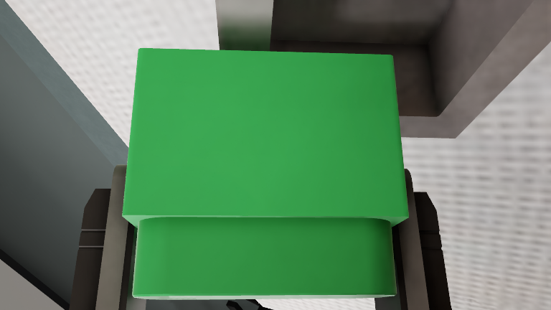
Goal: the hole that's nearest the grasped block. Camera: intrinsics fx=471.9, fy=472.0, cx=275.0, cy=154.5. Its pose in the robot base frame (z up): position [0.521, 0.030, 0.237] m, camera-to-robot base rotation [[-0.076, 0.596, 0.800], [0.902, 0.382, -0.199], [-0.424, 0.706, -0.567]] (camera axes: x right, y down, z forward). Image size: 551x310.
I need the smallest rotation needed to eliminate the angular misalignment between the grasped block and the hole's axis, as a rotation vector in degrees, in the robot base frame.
[1, -4, 2]

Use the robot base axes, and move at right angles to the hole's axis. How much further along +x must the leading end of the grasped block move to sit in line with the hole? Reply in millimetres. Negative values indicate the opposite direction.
-9.6

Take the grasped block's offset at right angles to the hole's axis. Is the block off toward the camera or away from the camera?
away from the camera

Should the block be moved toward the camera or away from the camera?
toward the camera

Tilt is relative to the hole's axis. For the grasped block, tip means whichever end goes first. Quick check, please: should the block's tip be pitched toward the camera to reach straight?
No

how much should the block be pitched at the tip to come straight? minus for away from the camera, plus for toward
-4°

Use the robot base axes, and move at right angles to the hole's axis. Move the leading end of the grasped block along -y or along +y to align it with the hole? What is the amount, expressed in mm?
+y, 30.2 mm

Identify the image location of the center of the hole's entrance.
(374, 65)

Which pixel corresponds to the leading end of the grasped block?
(262, 105)

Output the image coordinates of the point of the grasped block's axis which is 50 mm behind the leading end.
(262, 275)

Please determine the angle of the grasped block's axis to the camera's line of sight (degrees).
65°

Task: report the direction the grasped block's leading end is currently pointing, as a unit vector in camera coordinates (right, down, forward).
[-0.01, -0.95, 0.32]

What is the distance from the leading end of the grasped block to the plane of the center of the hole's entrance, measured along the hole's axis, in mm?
9.2 mm

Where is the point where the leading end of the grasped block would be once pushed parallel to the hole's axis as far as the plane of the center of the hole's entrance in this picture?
(263, 78)

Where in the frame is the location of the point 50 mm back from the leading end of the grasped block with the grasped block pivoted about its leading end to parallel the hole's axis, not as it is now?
(261, 273)
